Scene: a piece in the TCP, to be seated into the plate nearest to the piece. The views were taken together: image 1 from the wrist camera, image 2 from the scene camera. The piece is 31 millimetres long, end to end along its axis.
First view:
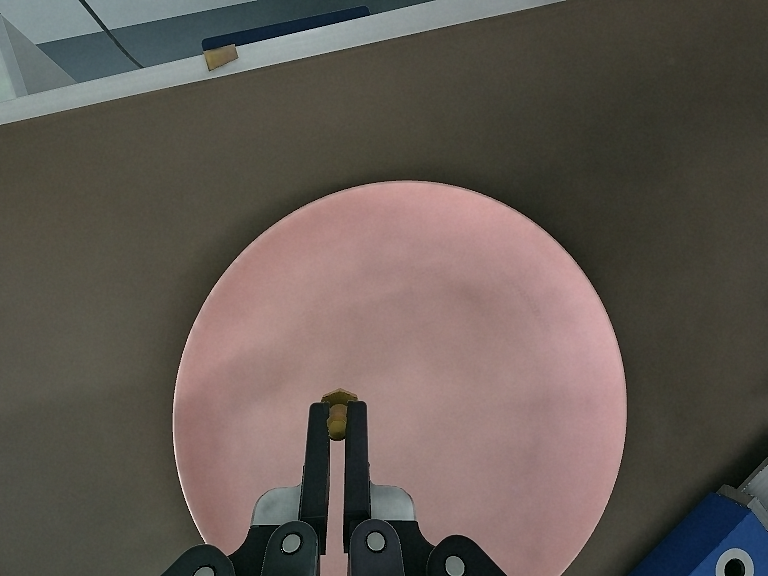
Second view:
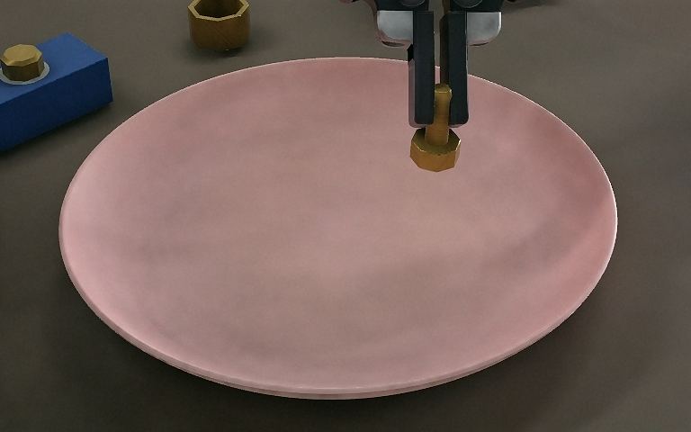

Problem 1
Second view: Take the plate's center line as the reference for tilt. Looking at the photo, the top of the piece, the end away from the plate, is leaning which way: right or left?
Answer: right
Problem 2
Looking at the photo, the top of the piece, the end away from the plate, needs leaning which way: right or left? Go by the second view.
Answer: left
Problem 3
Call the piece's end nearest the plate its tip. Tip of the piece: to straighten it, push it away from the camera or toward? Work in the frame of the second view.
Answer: Toward
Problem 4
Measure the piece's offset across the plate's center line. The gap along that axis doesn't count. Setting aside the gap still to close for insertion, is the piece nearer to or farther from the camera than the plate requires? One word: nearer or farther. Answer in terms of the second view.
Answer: nearer
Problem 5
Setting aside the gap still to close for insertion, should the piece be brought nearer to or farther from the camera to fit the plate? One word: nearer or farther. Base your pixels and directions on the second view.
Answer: farther
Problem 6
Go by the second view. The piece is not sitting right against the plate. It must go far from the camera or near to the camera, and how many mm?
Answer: Far from the camera, by 1.0 mm.
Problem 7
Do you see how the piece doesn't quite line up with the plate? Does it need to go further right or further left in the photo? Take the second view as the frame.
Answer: It needs to go further left.
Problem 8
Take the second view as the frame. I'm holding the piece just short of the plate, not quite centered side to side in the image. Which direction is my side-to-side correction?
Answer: Leftward.
